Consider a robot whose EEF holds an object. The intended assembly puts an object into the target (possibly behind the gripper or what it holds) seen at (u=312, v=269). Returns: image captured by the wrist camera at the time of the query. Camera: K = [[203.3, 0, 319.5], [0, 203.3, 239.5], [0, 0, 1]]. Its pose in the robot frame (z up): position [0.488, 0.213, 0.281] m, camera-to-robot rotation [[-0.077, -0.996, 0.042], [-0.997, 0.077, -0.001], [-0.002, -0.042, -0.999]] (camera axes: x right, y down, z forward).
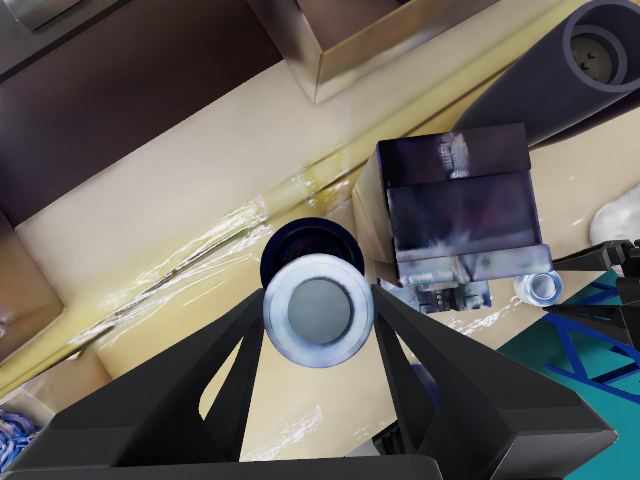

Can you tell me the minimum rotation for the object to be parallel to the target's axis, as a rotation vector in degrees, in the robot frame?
[-1, 0, 0]
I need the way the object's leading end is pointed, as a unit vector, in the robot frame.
[0.00, 0.02, -1.00]
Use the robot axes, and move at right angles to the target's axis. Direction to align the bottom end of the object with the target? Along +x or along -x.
+x
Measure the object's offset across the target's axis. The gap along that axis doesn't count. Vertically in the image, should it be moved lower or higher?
Higher
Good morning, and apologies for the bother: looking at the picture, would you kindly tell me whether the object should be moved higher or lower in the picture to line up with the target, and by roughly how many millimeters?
Higher, by 18 mm
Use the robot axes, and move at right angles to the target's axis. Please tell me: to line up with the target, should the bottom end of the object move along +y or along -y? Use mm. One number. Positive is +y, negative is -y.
3
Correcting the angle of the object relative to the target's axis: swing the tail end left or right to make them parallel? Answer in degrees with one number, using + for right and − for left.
-1.1
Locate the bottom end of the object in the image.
(318, 303)
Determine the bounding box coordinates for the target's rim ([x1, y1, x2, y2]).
[268, 225, 356, 313]
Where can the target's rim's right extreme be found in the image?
(356, 269)
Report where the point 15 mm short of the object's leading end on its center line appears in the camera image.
(318, 311)
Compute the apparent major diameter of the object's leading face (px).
102 px
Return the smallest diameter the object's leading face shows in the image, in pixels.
100 px
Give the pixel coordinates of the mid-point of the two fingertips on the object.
(318, 294)
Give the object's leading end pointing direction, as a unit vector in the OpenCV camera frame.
[-0.02, 0.04, 1.00]
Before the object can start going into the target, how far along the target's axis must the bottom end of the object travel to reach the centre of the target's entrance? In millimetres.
Can't tell exactly from nearly end-on: about 14 to 30 mm. A look from the side would help.
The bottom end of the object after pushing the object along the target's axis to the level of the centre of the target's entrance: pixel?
(318, 295)
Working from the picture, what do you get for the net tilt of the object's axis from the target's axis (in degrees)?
1.1 degrees
